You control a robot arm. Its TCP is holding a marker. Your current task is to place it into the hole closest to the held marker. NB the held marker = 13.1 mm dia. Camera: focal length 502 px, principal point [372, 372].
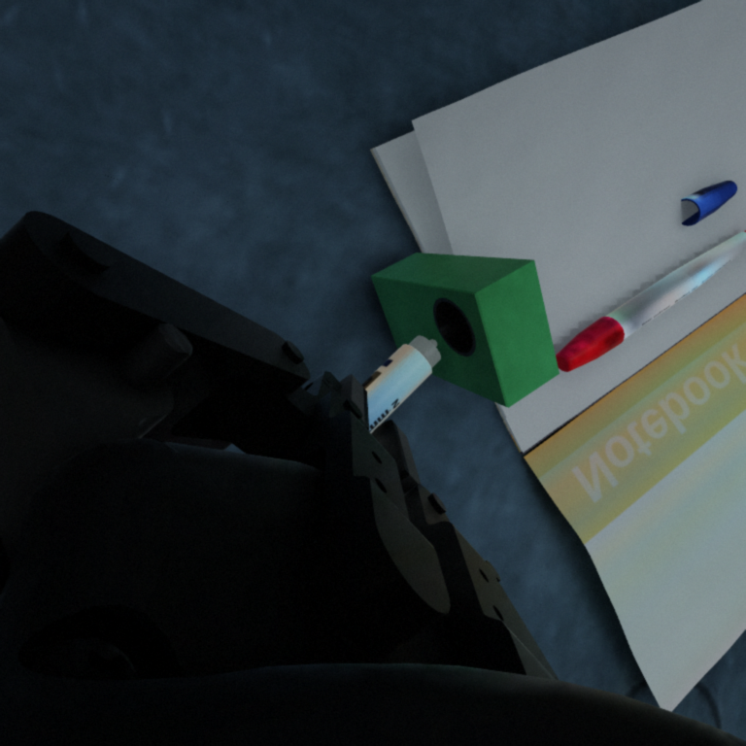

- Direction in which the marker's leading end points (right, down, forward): [0.70, -0.67, 0.25]
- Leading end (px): [435, 340]
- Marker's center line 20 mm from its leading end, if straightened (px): [385, 369]
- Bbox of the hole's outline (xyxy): [435, 301, 472, 352]
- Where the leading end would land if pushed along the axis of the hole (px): [445, 335]
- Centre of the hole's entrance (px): [453, 327]
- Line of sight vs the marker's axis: 68°

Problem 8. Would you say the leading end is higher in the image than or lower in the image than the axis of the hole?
Lower

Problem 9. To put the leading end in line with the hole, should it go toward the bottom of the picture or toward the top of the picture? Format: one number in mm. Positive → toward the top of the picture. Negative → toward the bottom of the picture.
0.8
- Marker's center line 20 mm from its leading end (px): [393, 381]

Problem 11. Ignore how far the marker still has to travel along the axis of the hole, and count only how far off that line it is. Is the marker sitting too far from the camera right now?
Yes

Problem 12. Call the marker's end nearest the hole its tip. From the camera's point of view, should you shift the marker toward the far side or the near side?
The near side

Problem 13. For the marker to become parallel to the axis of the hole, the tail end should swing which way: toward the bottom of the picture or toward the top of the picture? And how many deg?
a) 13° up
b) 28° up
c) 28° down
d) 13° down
a

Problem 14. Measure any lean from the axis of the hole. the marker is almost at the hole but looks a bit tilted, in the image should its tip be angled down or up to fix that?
its tip should be angled down.

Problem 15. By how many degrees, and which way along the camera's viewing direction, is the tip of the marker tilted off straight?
2° toward the camera
